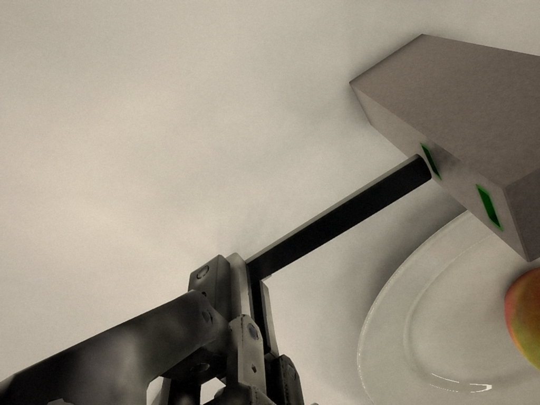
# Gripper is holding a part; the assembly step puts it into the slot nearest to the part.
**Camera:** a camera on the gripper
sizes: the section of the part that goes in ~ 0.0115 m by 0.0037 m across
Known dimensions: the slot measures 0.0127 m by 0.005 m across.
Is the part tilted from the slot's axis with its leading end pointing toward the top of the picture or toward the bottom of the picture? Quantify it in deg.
0.3° up

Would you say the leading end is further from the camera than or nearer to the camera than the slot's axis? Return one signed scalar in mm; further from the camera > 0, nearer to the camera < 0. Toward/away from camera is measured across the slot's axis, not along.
1.6

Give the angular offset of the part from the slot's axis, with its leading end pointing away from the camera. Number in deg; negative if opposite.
-1.6

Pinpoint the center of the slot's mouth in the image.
[430, 161]

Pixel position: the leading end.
[426, 165]

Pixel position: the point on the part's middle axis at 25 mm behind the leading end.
[364, 201]

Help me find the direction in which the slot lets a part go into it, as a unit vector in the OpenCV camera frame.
[0.84, -0.52, -0.18]

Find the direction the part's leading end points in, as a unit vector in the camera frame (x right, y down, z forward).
[0.83, -0.52, -0.21]

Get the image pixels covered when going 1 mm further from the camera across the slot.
0.7

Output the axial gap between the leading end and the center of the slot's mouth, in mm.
1.7

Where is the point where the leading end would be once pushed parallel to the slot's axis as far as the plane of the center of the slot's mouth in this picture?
[430, 162]

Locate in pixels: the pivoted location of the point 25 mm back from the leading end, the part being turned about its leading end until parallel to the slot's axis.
[364, 201]
